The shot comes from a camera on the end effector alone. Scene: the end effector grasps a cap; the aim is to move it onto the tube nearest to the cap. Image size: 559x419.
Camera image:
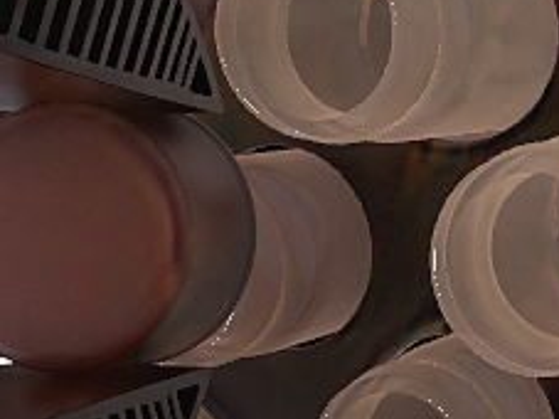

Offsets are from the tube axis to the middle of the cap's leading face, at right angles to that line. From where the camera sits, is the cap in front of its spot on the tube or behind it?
in front
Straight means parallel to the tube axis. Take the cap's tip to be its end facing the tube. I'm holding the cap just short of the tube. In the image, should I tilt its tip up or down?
Up
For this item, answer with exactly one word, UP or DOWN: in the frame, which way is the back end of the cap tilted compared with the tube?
UP
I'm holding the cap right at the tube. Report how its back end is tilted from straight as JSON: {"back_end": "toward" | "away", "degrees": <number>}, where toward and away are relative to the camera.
{"back_end": "toward", "degrees": 8}
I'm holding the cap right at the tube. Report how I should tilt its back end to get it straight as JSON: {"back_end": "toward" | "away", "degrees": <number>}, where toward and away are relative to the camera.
{"back_end": "away", "degrees": 8}
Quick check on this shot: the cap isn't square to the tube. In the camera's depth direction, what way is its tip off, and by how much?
Away from the camera, 8°
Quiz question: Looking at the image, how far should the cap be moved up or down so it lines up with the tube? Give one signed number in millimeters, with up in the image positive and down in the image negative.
-6 mm
